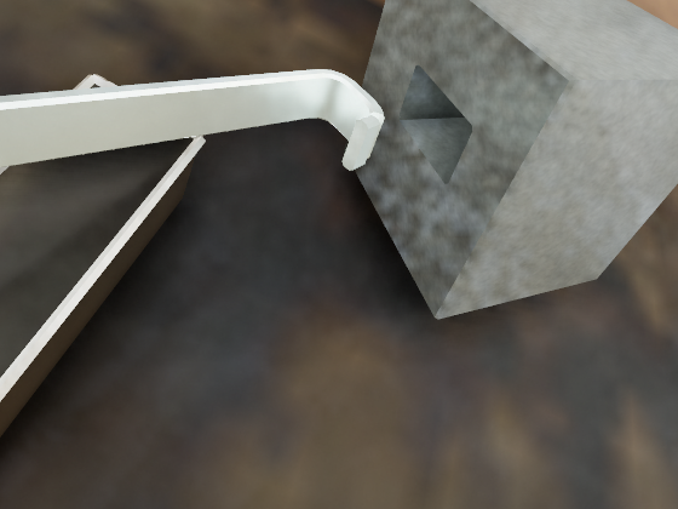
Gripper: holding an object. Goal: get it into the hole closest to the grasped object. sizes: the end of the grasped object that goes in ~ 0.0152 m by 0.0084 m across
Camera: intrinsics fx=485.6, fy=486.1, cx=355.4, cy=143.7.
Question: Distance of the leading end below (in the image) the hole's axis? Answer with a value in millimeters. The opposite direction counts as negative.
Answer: -1.9
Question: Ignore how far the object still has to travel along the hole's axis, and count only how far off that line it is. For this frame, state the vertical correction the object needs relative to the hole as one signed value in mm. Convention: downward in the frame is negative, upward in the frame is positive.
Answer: -1.9 mm
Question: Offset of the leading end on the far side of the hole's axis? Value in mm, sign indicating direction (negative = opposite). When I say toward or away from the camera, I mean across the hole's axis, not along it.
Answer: -0.1
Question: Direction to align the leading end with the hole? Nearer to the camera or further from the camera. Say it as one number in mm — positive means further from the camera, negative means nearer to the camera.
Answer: +0.1
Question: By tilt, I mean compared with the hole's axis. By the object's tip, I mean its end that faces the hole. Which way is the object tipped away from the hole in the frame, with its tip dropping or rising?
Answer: rising
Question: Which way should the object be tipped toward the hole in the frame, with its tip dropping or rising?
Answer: dropping
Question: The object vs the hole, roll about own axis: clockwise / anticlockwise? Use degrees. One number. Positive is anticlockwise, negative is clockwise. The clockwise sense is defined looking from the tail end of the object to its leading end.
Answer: 0
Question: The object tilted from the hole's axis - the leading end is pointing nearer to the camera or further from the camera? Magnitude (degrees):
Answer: Further, 14 degrees
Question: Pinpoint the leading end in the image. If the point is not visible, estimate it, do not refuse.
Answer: (360, 113)
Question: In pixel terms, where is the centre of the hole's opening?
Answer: (431, 122)
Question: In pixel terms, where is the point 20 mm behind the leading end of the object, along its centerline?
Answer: (243, 133)
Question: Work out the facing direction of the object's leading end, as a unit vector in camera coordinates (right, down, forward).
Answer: [0.76, -0.16, 0.62]
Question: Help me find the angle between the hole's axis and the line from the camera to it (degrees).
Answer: 56 degrees
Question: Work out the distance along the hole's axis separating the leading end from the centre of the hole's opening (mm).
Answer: 13.2 mm
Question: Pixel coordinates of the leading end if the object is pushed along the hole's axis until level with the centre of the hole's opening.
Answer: (431, 111)
